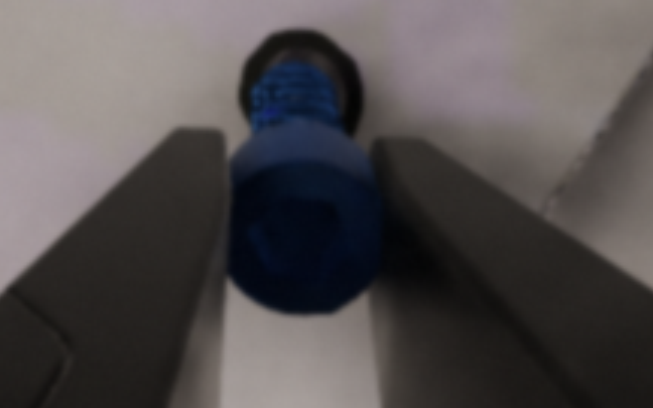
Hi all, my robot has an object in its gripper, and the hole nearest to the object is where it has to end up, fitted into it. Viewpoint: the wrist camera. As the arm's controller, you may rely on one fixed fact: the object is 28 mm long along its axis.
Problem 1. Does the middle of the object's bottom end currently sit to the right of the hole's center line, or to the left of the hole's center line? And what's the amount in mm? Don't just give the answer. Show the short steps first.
Leading end at (294, 100), hole at (300, 95)
Gap along the axis ≈ 2.0 mm
Pushed straight in, it lands at (299, 97)
Its miss has a component of 1.0 px to the left
Scale that way ≈ 10.18 px/mm
Offset = 1.0 / 10.18 = 0.1 mm
Final answer: Left, 0.1 mm
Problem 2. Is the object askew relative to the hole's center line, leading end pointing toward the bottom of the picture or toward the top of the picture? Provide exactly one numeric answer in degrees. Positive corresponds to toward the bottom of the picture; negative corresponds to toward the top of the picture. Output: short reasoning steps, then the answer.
Leading end at (294, 100)
20 mm back along its center line: (300, 194)
If it were straight, that would be at (239, 141)
The difference has a component of 51.8 px toward the bottom of the picture
At about 12.47 px/mm, that's 51.8 / 12.47 = 4.2 mm
Its tail end leans asin(4.2 / 20) = 12° that way, so its leading end points toward the top of the picture
Final answer: -12
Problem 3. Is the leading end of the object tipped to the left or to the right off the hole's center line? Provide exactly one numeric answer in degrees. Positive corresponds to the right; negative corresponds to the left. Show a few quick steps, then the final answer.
Leading end at (294, 100)
20 mm back along its center line: (300, 194)
If it were straight, that would be at (239, 141)
The difference has a component of 57.6 px to the right
At about 12.15 px/mm, that's 57.6 / 12.15 = 4.7 mm
Its tail end leans asin(4.7 / 20) = 14° that way, so its leading end points to the left
Final answer: -14
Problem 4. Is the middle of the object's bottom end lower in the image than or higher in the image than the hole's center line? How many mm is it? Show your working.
Leading end at (294, 100), hole at (300, 95)
Gap along the axis ≈ 2.0 mm
Pushed straight in, it lands at (299, 97)
Its miss has a component of 2.3 px toward the bottom of the picture
Scale that way ≈ 10.38 px/mm
Offset = 2.3 / 10.38 = 0.2 mm
Final answer: Lower, 0.2 mm
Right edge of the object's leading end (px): (338, 99)
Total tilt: 18 degrees
